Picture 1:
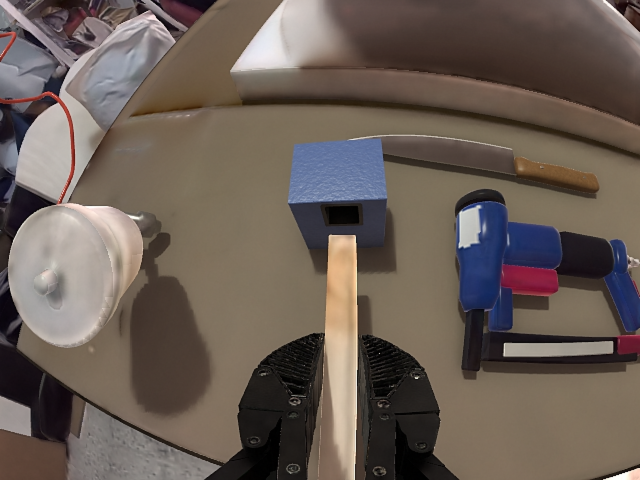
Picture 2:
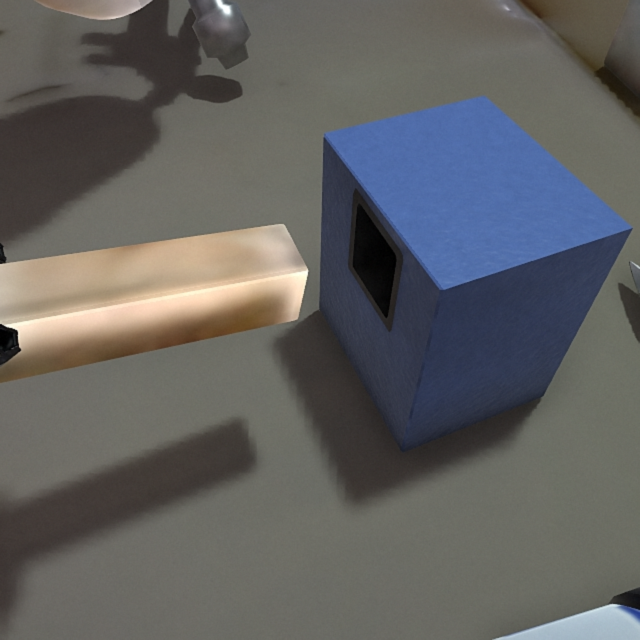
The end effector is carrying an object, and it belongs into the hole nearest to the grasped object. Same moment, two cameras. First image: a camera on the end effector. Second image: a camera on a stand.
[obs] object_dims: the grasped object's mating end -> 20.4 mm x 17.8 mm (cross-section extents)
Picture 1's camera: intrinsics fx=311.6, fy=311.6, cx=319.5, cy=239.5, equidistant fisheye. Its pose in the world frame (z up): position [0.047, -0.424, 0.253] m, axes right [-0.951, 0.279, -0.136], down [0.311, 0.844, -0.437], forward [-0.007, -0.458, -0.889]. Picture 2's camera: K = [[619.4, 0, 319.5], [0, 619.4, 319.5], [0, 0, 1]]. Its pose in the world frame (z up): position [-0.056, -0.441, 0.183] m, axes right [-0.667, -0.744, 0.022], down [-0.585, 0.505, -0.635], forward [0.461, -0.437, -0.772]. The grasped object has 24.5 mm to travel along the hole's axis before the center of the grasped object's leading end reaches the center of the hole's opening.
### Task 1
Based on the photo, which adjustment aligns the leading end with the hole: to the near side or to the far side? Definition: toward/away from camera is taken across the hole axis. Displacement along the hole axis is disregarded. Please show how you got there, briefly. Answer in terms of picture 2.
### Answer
Picture 2: leading end at (292, 271), hole at (372, 261)
Picture 1: leading end at (342, 242), hole at (342, 215)
Let g be the gap along the axis, d the offset away from picture 2's camera, and s the offset downward in picture 2
s ≈ -3.6 mm
In picture 2 it looks 20.9 mm out along the axis: 0.93 g + 0.37 d = 20.9
In picture 1 it looks 0.1 mm across the axis (right is positive): -0.6 d + 0.8 s = 0.1
Solving: g = 24.4 mm, d = -5.0 mm
Answer: Far side

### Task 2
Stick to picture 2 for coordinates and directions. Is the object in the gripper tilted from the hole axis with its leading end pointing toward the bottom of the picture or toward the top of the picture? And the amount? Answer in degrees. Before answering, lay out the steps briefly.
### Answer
Leading end at (292, 271)
50 mm back along its center line: (94, 308)
If it were straight, that would be at (100, 328)
The difference has a component of 19.7 px toward the top of the picture
At about 4.24 px/mm, that's 19.7 / 4.24 = 4.6 mm
Its rear end leans asin(4.6 / 50) = 5° that way, so its leading end points toward the bottom of the picture
Answer: Down, 5°

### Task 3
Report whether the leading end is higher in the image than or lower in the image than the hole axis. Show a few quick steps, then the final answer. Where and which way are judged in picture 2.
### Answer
Leading end at (292, 271), hole at (372, 261)
Gap along the axis ≈ 24.5 mm
Pushed straight in, it lands at (375, 247)
Its miss has a component of 13.0 px toward the top of the picture
Scale that way ≈ 3.61 px/mm
Offset = 13.0 / 3.61 = 3.6 mm
Answer: Higher

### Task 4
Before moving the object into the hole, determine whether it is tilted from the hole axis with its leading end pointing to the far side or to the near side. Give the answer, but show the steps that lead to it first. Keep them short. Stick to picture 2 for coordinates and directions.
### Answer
If it were straight, the object would be seen about 76° from end-on
It's seen about 70° from end-on
Its rear end leans 76 - 70 = 6° to the near side, so its leading end points to the far side
Answer: Far side
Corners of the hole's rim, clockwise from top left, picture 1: (324, 206), (358, 205), (359, 223), (328, 224)
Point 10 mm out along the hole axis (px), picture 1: (342, 227)
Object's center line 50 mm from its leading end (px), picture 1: (341, 312)
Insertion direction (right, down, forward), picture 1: [0.03, -0.90, 0.44]
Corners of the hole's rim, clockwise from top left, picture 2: (357, 200), (397, 255), (387, 320), (352, 266)
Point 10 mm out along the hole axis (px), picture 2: (340, 271)
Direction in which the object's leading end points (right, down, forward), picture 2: [0.90, -0.20, 0.38]
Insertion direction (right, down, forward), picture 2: [0.92, -0.30, 0.27]
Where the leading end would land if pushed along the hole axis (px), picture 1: (342, 211)

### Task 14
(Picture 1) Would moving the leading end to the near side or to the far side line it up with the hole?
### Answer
Far side

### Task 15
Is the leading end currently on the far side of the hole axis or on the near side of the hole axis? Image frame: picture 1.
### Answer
Near side

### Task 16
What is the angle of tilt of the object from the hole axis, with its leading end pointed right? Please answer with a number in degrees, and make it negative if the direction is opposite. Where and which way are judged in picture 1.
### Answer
1

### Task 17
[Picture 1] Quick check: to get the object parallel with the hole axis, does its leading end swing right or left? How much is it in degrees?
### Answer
Left, 1°

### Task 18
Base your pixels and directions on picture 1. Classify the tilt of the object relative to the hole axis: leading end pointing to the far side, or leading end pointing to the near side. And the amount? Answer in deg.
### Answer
Far side, 8°

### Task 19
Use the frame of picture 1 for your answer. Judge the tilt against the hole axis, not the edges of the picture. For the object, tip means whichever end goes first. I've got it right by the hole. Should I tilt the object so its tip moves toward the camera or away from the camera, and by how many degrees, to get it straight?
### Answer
Tip toward the camera, 8°
